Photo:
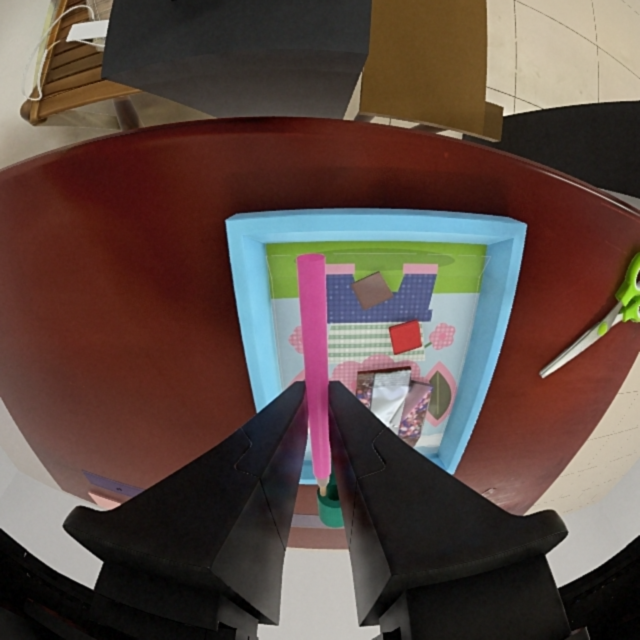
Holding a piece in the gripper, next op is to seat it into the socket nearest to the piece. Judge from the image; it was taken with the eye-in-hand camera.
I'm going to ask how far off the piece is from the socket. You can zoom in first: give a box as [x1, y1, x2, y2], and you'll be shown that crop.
[280, 440, 380, 540]
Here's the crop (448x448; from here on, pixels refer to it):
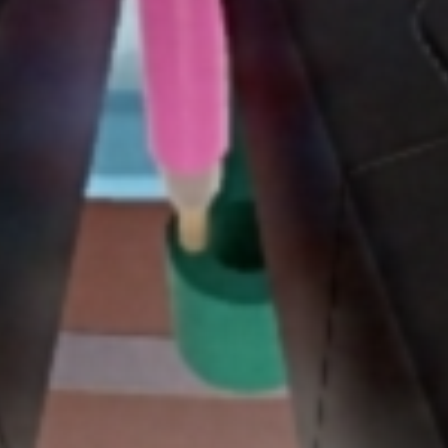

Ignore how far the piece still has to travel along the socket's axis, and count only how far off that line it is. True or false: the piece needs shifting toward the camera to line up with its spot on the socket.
False

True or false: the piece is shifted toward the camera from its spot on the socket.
True

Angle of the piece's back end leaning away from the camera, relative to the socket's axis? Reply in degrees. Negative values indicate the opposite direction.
0

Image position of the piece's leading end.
(194, 241)

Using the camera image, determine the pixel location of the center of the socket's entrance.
(249, 235)

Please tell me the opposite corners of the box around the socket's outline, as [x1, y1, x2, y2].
[204, 199, 294, 272]

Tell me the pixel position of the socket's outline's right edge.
(294, 233)

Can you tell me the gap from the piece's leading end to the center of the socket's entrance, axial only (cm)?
0.1

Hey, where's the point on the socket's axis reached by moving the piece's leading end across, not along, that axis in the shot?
(249, 232)

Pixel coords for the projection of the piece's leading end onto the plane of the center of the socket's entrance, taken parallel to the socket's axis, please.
(194, 244)

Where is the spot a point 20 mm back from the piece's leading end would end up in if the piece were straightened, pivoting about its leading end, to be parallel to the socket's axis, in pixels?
(188, 135)
